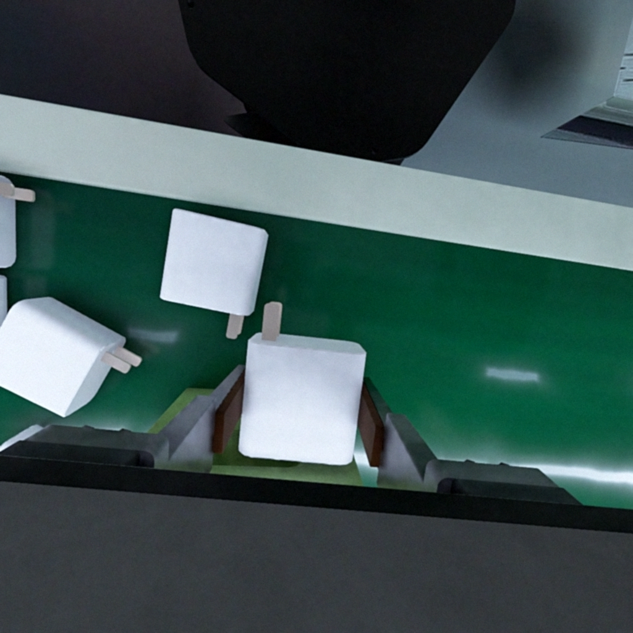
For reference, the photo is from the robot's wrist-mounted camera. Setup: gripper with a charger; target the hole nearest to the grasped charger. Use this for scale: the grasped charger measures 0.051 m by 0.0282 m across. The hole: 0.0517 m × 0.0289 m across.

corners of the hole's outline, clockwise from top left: (201, 428), (301, 432), (303, 468), (180, 464)
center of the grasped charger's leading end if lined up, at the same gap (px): (248, 440)
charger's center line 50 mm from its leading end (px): (308, 340)
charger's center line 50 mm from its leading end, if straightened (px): (304, 341)
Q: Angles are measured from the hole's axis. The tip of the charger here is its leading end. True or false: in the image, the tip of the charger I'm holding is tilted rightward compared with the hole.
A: False
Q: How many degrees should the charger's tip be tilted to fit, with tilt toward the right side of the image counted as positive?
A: 2°
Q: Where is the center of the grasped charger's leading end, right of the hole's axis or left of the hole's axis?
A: right
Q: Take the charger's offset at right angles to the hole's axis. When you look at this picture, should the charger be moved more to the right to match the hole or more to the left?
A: left
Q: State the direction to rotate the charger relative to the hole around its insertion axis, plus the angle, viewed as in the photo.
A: counterclockwise, 3°
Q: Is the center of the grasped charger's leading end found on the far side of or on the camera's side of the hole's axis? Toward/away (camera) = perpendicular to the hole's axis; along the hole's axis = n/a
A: camera's side
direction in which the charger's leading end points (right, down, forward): [-0.11, 0.99, 0.09]
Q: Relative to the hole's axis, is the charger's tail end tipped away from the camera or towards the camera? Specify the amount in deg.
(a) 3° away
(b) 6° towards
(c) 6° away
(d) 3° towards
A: a
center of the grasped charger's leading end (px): (296, 445)
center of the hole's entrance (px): (248, 446)
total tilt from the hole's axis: 3°
